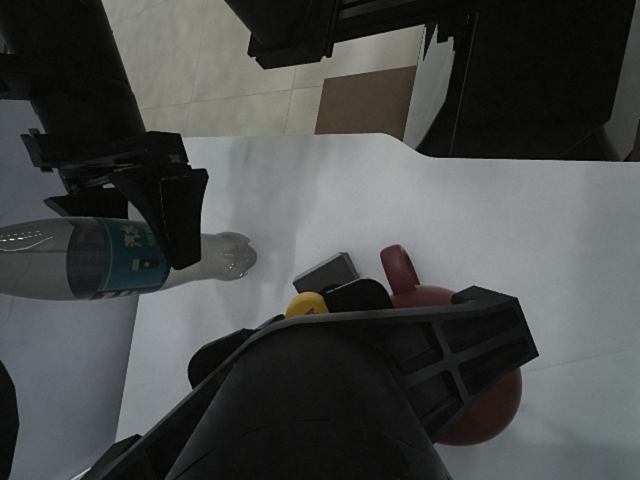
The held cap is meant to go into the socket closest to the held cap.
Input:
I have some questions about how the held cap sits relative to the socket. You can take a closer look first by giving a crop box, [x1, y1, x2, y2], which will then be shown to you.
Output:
[250, 240, 380, 370]
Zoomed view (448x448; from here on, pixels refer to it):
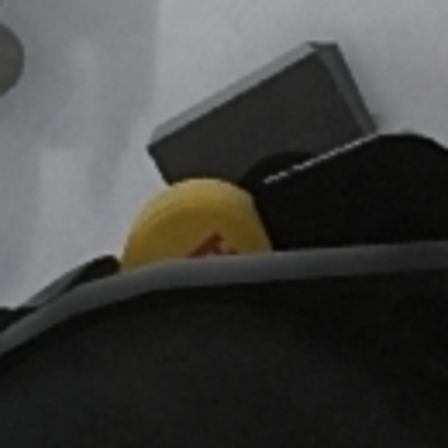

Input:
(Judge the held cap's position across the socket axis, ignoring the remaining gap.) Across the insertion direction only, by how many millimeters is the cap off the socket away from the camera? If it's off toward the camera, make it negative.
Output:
-5.2 mm
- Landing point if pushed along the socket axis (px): x=205, y=207
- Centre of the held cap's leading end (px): x=202, y=254
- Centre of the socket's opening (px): x=293, y=215
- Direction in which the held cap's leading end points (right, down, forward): [-0.03, 0.03, 1.00]
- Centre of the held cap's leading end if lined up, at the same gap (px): x=309, y=264
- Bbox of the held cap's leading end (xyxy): [126, 178, 278, 331]
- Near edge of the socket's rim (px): x=284, y=151
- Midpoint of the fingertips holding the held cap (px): x=208, y=273
